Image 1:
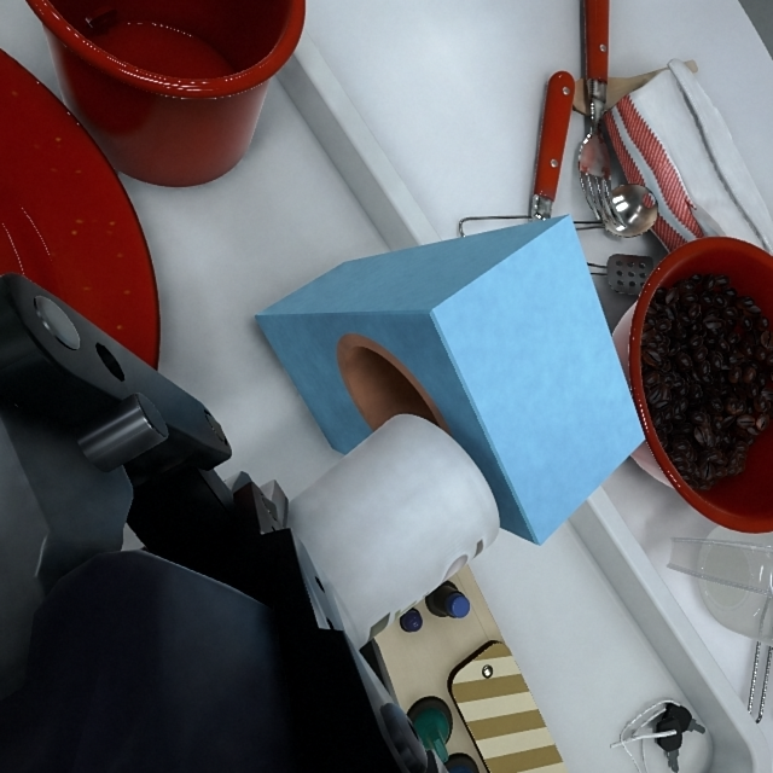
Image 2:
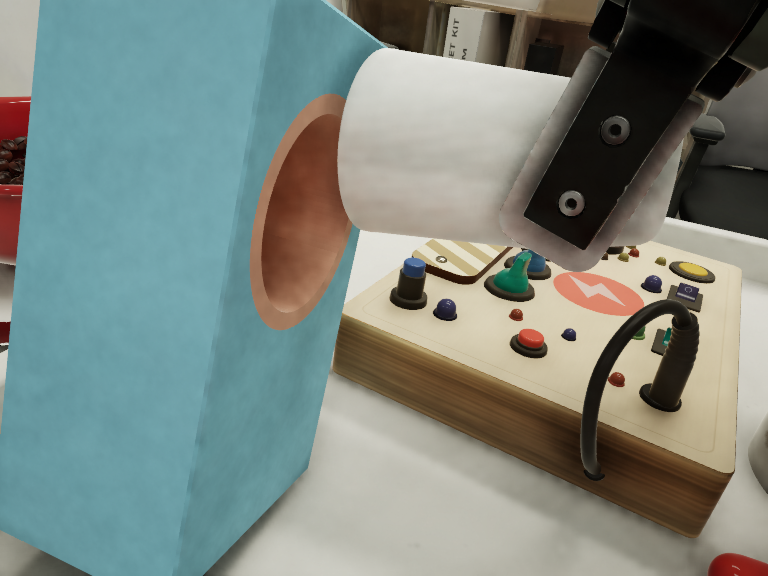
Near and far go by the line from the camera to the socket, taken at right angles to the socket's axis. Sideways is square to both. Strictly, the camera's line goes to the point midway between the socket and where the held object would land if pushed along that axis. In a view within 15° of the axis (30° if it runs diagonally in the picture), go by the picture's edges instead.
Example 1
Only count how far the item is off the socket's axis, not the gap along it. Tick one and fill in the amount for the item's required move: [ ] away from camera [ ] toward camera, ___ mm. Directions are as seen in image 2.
Toward camera, 15.5 mm

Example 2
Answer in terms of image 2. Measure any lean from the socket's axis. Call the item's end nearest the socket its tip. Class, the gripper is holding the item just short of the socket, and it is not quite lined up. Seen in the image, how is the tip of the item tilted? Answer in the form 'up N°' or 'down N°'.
down 4°

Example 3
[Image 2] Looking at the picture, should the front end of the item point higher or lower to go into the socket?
higher

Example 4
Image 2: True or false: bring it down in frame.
True

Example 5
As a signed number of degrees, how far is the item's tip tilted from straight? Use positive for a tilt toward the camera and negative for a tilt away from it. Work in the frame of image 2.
-5°

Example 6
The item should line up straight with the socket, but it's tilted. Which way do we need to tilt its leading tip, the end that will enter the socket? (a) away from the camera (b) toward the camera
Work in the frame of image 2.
b

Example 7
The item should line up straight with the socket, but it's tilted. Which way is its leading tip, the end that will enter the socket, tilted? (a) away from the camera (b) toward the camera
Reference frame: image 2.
a
